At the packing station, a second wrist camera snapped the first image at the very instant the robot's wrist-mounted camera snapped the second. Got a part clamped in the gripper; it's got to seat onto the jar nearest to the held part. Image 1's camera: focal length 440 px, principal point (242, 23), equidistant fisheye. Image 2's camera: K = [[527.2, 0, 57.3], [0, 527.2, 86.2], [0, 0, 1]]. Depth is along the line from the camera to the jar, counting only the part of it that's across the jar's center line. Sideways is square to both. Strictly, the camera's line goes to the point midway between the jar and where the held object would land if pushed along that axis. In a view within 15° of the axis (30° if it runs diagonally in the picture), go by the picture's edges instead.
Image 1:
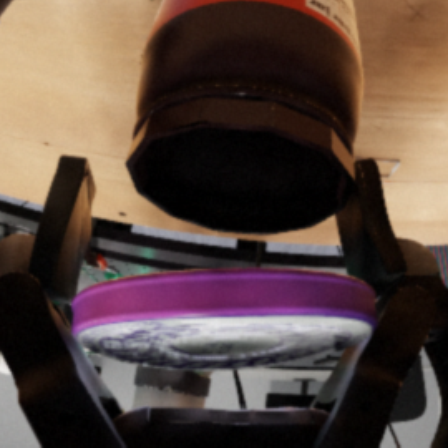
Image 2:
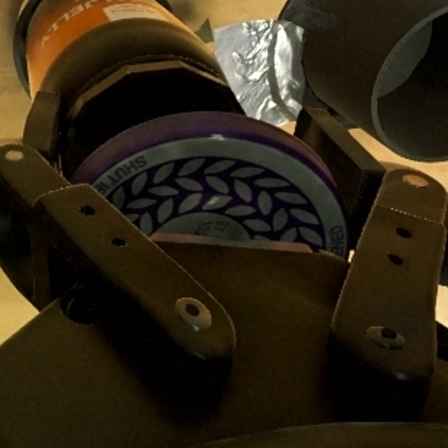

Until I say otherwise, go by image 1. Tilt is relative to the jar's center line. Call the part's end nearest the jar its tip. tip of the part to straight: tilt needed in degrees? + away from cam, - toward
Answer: -3°

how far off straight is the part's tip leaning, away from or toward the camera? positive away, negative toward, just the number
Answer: +3°

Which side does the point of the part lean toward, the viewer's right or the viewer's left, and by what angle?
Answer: The viewer's left, 9°

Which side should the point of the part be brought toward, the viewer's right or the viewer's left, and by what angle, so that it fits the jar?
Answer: The viewer's right, 9°

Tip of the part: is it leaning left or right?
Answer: Left.
